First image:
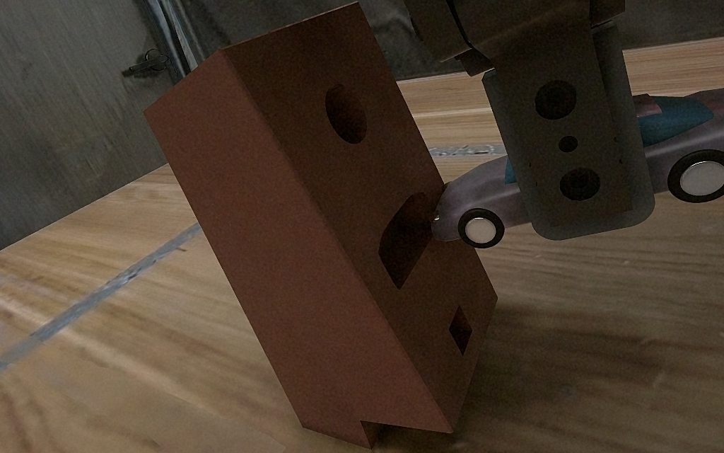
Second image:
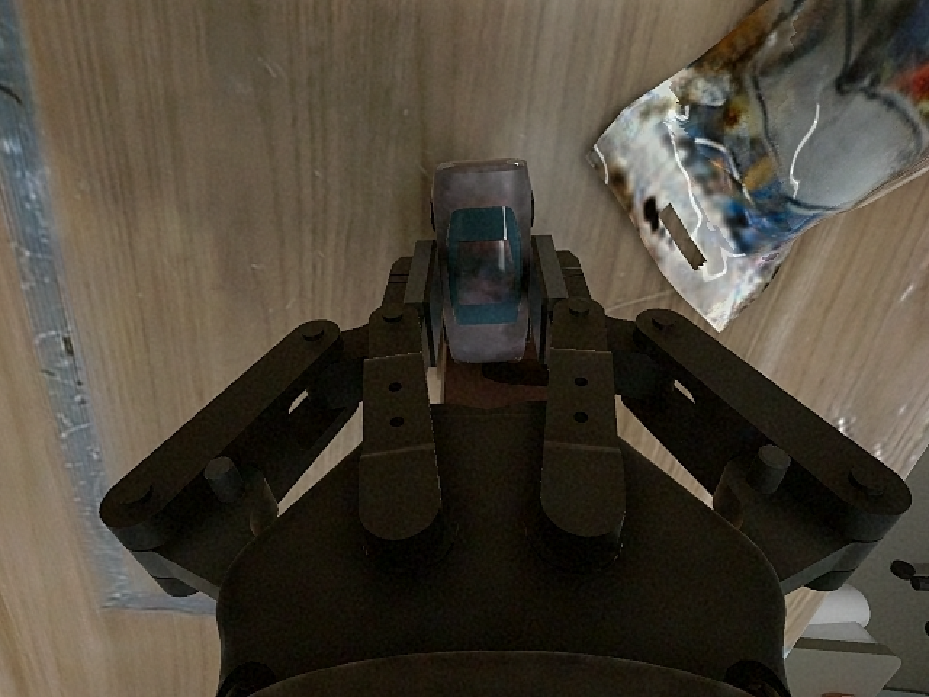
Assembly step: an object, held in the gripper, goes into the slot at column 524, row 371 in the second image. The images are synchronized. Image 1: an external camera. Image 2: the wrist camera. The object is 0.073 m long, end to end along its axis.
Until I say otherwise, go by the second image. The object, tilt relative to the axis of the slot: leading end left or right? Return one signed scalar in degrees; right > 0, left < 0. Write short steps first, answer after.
Leading end at (488, 360)
50 mm back along its center line: (483, 235)
If it were straight, that would be at (509, 237)
The difference has a component of 26.7 px left
At about 3.36 px/mm, that's 26.7 / 3.36 = 7.9 mm
Its rear end leans asin(7.9 / 50) = 9° that way, so its leading end points right
Answer: 9
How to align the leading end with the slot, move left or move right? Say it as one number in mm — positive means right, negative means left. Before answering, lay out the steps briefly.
Leading end at (488, 360), slot at (524, 371)
Gap along the axis ≈ 1.7 mm
Pushed straight in, it lands at (487, 364)
Its miss has a component of 37.6 px left
Scale that way ≈ 2.77 px/mm
Offset = 37.6 / 2.77 = 13.6 mm
Answer: 13.6
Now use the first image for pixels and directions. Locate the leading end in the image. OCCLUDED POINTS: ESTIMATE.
(436, 212)
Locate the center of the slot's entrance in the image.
(410, 233)
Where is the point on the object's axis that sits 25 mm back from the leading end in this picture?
(527, 187)
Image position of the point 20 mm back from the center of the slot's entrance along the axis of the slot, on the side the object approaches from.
(481, 218)
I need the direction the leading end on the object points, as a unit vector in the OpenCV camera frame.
[-0.83, 0.24, 0.50]
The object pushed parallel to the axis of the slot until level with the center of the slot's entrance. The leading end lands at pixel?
(430, 214)
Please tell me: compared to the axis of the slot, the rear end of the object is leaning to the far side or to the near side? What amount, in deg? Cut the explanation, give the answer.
Far side, 9°
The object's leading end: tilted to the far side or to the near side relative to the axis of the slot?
Near side
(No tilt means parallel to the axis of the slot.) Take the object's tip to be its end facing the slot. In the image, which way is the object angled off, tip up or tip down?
Tip down
